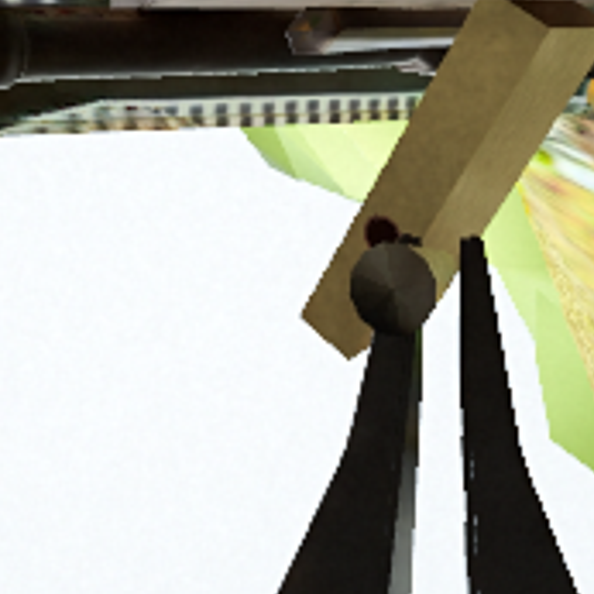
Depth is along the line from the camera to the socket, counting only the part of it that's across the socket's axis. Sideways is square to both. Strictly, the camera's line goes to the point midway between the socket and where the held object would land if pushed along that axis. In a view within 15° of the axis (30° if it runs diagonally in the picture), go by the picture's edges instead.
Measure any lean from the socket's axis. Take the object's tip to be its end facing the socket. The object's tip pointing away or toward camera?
away
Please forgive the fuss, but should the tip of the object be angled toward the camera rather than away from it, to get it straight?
Yes
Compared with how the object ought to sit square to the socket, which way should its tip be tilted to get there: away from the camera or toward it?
Toward it
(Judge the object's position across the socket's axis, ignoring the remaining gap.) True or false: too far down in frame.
True
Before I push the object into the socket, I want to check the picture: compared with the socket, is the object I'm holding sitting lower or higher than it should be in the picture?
lower
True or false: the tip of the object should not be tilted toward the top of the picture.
False
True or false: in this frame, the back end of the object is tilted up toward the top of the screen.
True
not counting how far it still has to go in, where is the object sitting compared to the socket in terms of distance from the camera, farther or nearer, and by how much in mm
nearer, 9.8 mm
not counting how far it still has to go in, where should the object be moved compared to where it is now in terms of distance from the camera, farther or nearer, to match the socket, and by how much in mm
farther, 9.8 mm
